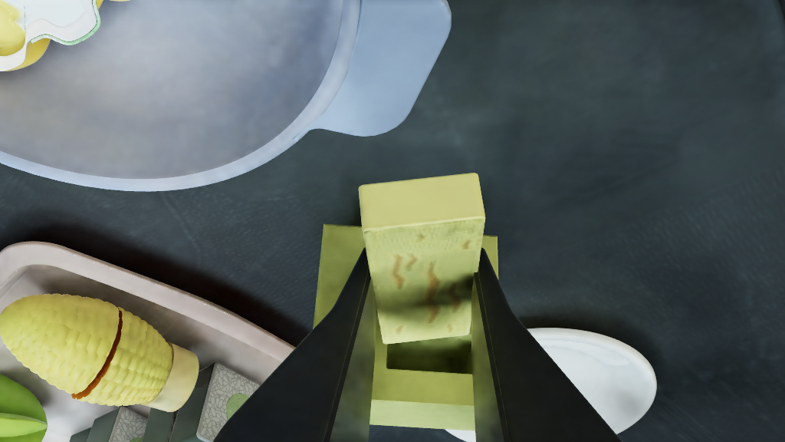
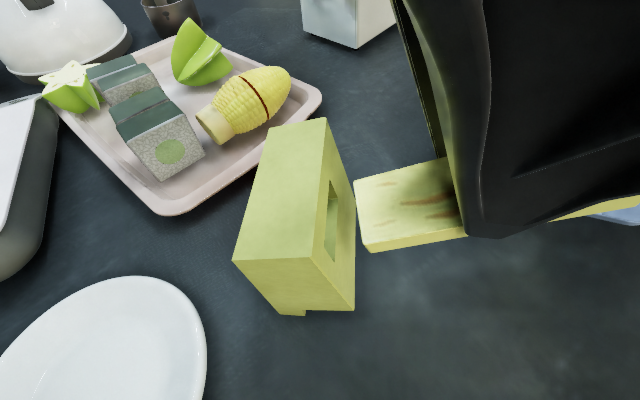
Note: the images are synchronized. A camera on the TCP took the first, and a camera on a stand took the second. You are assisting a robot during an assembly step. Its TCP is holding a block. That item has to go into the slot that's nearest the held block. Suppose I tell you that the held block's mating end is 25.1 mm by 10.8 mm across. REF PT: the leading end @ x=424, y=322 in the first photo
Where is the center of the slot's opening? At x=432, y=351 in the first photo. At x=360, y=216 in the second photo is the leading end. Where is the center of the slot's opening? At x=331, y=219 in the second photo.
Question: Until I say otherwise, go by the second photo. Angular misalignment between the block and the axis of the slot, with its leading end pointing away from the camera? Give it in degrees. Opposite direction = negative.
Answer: 0
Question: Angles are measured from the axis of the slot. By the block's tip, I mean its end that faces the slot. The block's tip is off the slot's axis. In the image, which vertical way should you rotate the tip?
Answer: Up
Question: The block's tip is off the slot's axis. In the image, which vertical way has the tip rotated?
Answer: Down
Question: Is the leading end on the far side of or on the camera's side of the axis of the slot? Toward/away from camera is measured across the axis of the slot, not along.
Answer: Far side
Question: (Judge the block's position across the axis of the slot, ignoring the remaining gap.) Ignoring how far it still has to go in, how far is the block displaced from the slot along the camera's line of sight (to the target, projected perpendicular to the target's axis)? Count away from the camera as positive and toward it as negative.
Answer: +6.2 mm
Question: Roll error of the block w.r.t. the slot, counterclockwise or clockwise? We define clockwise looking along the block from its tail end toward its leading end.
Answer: Counterclockwise
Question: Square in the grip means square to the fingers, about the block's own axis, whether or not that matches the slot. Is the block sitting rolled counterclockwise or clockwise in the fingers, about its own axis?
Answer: Counterclockwise
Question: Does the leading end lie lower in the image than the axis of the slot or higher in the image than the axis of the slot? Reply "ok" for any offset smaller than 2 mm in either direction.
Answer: ok
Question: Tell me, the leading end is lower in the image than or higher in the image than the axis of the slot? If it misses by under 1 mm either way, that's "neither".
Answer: neither
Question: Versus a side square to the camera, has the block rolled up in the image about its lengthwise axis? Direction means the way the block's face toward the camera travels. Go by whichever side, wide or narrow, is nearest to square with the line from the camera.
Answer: Yes
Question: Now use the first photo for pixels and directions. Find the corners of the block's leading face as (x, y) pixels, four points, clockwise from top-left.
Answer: x=379, y=309, x=464, y=300, x=469, y=335, x=383, y=344
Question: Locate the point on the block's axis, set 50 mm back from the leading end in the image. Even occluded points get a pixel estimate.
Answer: x=422, y=252
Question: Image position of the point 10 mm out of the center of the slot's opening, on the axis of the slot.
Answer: x=435, y=338
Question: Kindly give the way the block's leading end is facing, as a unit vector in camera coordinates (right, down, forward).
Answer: [0.04, 0.45, 0.89]
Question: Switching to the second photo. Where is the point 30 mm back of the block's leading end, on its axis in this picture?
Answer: x=448, y=197
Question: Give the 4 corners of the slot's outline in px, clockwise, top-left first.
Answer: x=329, y=178, x=338, y=198, x=334, y=263, x=323, y=247
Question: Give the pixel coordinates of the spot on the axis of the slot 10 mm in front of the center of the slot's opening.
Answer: x=360, y=217
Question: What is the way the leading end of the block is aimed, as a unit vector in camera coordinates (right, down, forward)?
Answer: [-0.93, 0.23, 0.29]
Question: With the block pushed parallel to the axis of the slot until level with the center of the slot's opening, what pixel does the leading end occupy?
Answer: x=336, y=218
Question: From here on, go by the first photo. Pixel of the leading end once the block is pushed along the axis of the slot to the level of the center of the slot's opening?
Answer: x=421, y=334
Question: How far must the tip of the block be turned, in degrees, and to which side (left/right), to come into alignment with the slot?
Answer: 5 degrees, left
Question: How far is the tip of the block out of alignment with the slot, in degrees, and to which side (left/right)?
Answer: 5 degrees, right
